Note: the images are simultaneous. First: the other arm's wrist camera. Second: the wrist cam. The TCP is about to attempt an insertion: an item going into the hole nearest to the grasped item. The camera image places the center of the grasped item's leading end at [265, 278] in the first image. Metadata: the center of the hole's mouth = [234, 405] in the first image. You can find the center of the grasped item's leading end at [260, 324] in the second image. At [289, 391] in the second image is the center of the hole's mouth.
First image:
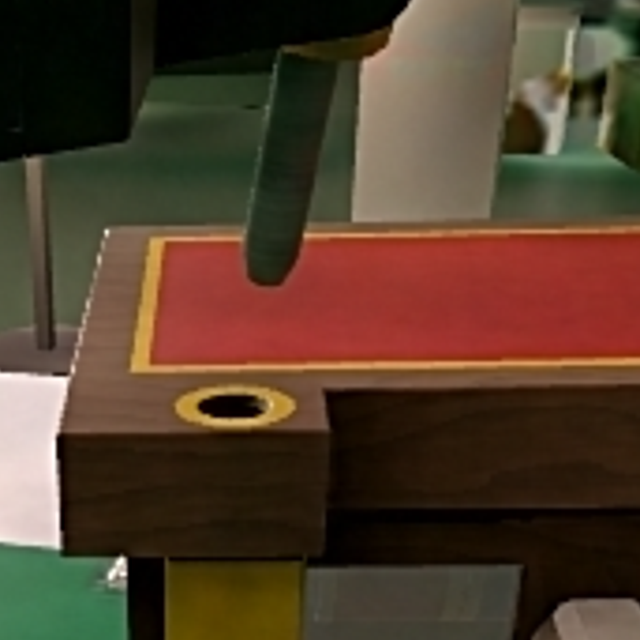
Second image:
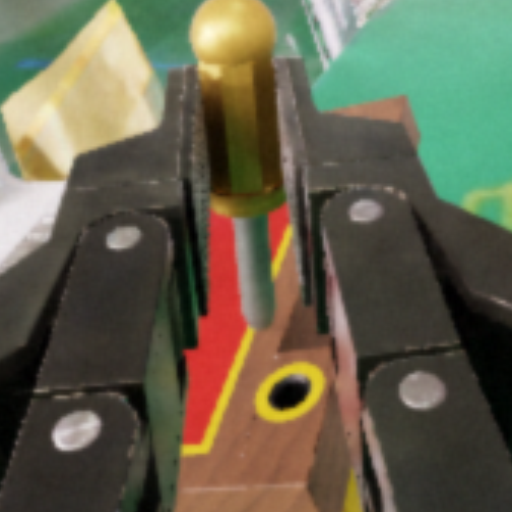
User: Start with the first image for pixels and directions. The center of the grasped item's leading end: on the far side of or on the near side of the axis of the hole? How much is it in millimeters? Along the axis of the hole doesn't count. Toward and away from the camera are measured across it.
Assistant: far side, 1.8 mm
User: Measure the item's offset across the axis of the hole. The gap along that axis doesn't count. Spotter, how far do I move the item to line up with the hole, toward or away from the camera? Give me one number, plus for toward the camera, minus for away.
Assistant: +1.8 mm
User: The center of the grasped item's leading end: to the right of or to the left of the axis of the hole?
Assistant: right
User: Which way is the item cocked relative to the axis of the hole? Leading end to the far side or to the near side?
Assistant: far side
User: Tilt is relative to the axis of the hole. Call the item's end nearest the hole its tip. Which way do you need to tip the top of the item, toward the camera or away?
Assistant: away
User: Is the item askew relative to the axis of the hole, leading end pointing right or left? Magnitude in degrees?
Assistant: left, 9°
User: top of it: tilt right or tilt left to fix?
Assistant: left
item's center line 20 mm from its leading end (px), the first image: [305, 74]
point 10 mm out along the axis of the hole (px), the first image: [236, 309]
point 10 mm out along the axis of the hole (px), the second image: [269, 347]
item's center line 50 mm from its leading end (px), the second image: [235, 52]
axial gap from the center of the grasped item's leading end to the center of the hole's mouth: 12.5 mm
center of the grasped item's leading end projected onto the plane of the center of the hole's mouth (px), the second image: [284, 379]
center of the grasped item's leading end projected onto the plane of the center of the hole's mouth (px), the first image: [261, 400]
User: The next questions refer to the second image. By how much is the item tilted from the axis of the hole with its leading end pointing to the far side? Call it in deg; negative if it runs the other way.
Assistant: 0
